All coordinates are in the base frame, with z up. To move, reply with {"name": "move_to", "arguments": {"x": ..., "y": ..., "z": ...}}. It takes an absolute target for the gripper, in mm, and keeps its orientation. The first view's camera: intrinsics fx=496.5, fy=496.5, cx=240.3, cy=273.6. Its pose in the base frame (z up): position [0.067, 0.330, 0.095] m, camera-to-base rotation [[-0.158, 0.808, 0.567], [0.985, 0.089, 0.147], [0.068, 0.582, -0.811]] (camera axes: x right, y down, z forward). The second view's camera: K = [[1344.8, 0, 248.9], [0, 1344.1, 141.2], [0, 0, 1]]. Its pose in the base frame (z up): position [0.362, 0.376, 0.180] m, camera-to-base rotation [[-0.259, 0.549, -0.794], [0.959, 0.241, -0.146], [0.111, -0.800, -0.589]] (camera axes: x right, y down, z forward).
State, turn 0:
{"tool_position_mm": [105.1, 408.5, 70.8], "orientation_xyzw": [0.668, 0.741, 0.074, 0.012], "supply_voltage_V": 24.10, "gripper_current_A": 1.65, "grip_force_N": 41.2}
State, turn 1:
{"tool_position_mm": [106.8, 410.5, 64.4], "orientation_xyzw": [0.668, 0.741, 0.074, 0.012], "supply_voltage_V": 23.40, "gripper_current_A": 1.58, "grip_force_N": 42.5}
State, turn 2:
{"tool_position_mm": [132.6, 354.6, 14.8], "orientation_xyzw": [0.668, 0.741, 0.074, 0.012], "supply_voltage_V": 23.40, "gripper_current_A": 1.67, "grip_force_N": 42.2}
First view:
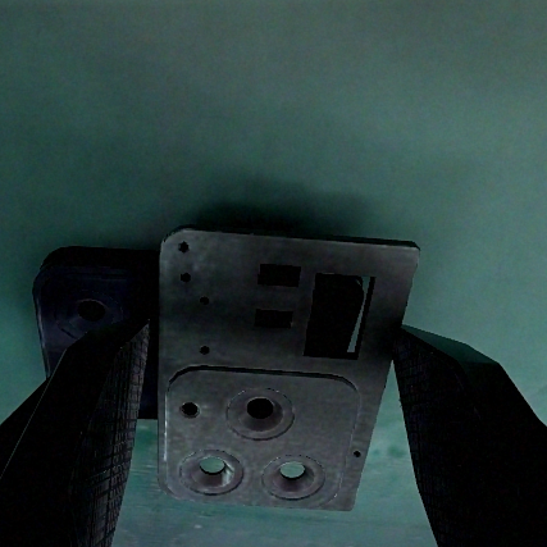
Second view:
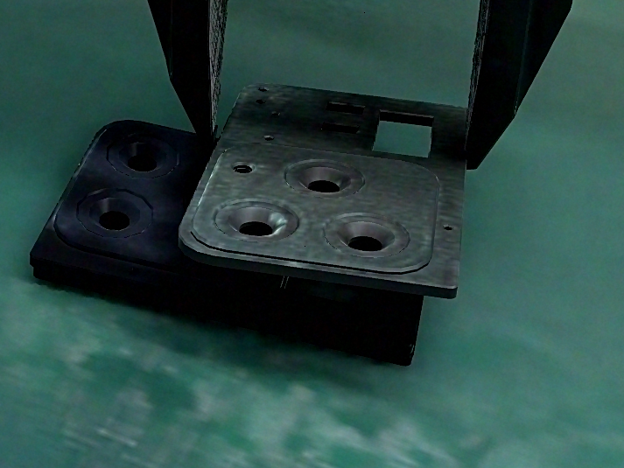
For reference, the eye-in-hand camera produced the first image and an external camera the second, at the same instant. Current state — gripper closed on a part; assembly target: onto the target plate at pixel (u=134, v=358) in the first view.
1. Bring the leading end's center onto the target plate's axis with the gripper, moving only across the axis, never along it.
{"name": "move_to", "arguments": {"x": 138.3, "y": 323.2, "z": 14.8}}
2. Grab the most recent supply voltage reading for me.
23.40 V
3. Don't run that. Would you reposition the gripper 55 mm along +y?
{"name": "move_to", "arguments": {"x": 132.6, "y": 409.6, "z": 14.8}}
